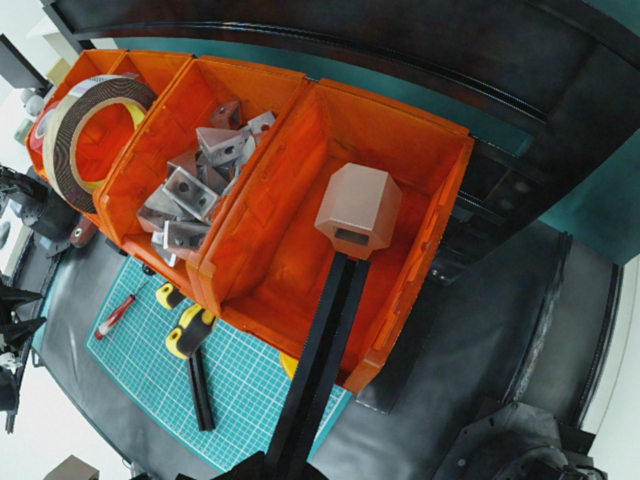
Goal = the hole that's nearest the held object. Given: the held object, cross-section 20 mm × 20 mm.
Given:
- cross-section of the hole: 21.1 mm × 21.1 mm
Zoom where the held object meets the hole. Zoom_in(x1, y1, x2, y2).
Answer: zoom_in(260, 150, 490, 380)
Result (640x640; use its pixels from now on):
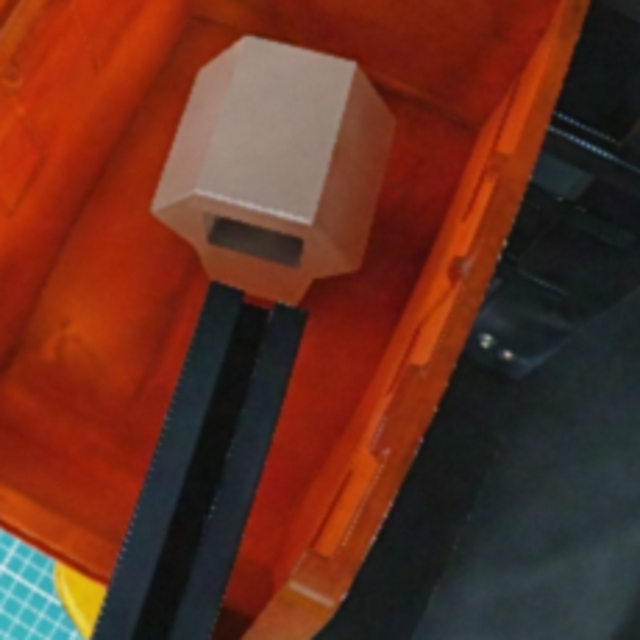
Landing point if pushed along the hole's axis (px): (273,243)
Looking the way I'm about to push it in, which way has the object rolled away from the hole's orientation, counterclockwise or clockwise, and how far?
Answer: Clockwise, 7°.
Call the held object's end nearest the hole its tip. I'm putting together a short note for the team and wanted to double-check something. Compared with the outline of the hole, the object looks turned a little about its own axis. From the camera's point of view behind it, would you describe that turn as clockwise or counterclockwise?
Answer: Clockwise
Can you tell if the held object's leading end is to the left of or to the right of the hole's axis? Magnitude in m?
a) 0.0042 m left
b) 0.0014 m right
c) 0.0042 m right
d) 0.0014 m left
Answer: c
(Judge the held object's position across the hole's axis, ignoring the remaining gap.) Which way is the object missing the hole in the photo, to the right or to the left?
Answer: It's missing it to the right.
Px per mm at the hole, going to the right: 4.8
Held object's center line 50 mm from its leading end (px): (175,552)
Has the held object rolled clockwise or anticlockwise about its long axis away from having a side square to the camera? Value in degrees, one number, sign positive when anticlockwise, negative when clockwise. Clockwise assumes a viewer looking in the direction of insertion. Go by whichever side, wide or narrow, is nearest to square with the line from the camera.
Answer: -3
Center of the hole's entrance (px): (252,241)
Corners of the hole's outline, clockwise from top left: (201,210), (304,238), (299,269), (207,243)
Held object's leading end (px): (252,311)
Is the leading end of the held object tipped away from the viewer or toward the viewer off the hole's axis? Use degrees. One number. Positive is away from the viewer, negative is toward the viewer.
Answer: 6
